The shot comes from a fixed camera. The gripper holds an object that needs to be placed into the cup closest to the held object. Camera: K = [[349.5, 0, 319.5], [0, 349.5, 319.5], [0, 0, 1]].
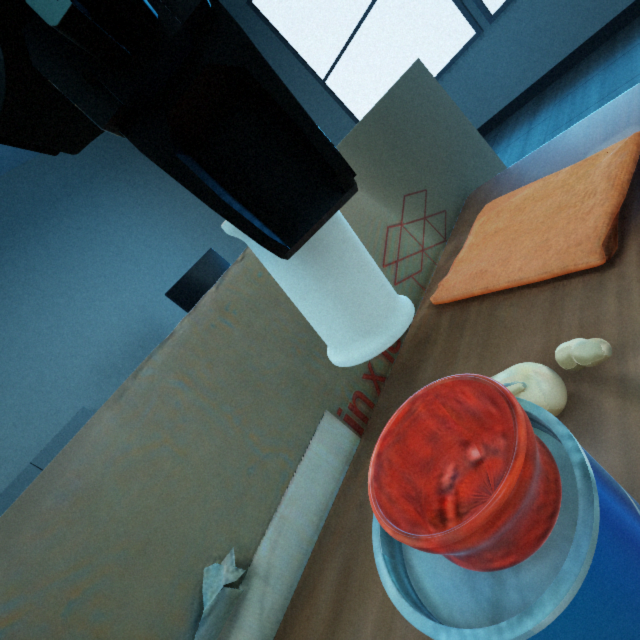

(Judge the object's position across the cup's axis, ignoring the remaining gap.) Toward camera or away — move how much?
19.6 mm toward the camera.
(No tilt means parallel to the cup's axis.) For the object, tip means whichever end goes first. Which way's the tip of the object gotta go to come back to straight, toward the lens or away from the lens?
Toward
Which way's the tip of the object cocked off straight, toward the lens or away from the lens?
Away
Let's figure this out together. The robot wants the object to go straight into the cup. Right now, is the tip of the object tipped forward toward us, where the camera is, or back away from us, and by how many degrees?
Back away from us, 3 degrees.
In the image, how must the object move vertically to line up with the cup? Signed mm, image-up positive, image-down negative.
-12.5 mm
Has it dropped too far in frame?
No
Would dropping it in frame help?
Yes
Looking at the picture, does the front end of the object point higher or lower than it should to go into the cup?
lower
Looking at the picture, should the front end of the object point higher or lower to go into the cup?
higher
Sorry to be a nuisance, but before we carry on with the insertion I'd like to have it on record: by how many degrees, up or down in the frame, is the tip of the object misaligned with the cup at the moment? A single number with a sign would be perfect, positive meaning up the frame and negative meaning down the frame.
-10°
